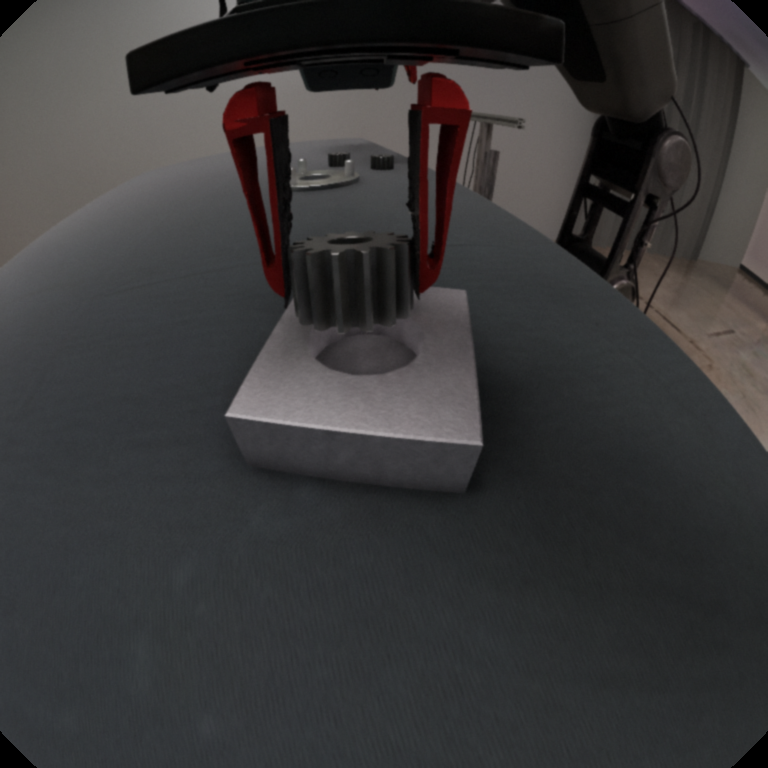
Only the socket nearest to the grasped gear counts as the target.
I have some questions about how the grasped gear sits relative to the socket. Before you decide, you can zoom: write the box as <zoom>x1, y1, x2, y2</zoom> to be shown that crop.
<zoom>260, 160, 490, 390</zoom>
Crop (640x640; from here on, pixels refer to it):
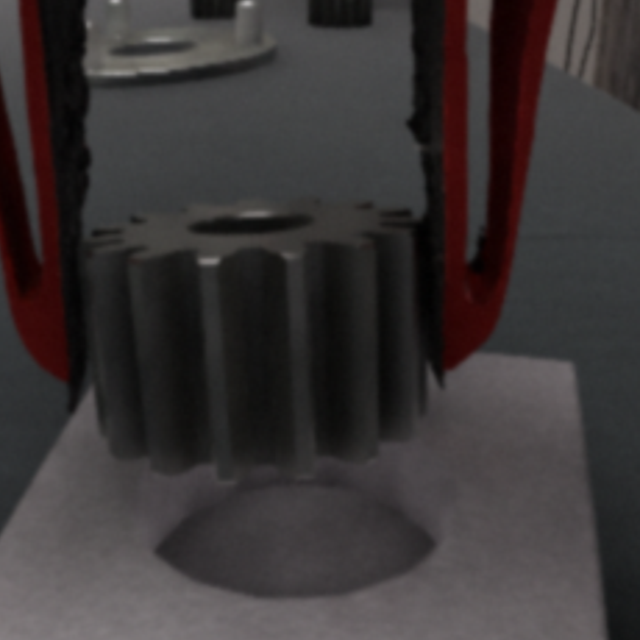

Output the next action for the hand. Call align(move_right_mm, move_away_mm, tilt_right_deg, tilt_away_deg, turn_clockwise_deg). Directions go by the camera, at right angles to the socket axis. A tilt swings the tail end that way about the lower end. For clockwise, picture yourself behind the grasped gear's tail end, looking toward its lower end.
align(4.0, 1.3, 2, -11, 0)

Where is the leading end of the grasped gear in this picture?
(263, 416)

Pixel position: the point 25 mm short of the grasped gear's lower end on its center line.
(251, 227)

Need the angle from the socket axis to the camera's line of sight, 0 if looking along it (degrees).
54°

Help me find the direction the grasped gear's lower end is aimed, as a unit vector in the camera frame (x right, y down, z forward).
[0.03, 0.84, 0.54]

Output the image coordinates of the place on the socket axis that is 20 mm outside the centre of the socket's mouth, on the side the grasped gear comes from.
(292, 363)

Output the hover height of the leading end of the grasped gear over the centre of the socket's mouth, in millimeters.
12.9 mm

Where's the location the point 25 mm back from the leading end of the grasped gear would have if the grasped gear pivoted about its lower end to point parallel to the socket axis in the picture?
(257, 238)

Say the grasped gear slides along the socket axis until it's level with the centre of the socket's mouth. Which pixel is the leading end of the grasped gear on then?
(266, 496)
